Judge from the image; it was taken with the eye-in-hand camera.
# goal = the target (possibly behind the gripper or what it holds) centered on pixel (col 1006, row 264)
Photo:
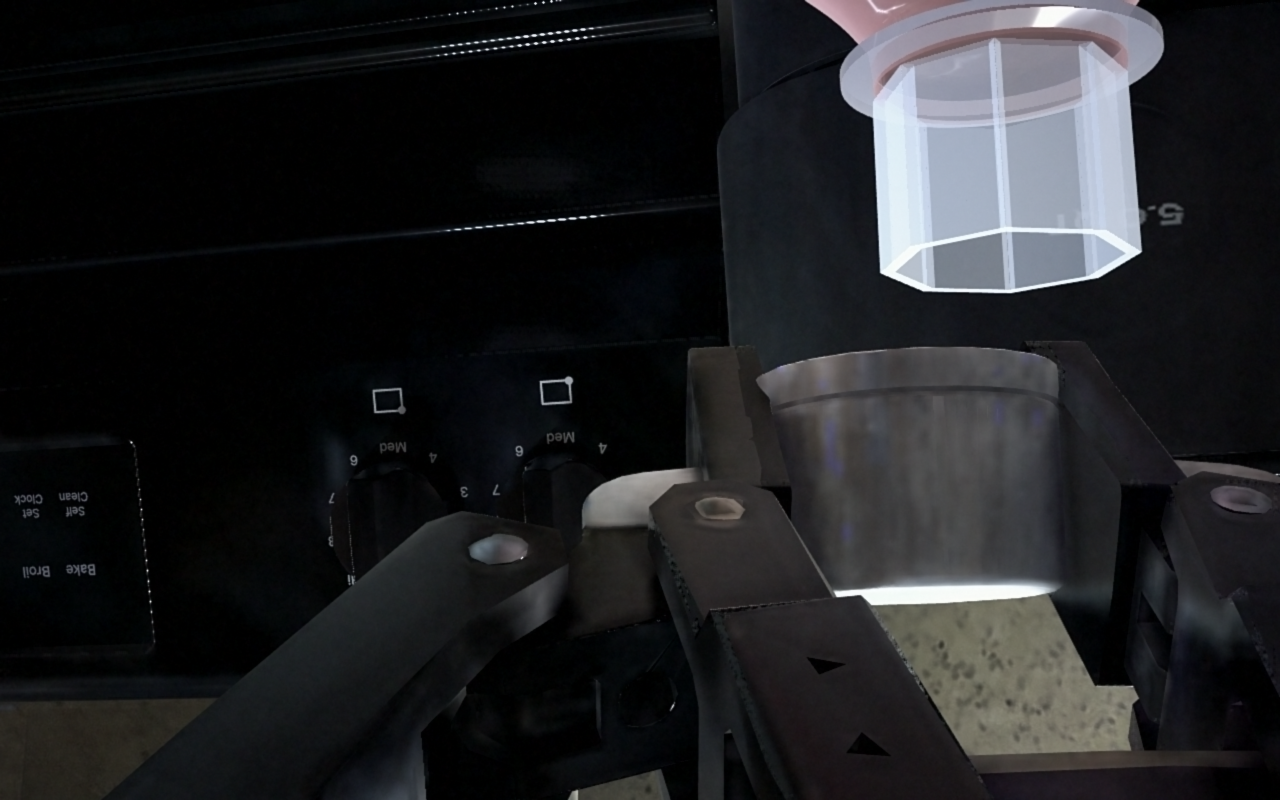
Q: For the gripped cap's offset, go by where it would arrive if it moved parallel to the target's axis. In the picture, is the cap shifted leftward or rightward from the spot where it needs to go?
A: It's shifted leftward.

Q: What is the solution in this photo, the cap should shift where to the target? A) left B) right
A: B

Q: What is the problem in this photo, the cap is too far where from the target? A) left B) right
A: A

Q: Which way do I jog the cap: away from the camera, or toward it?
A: toward

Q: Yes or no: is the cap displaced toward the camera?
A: No
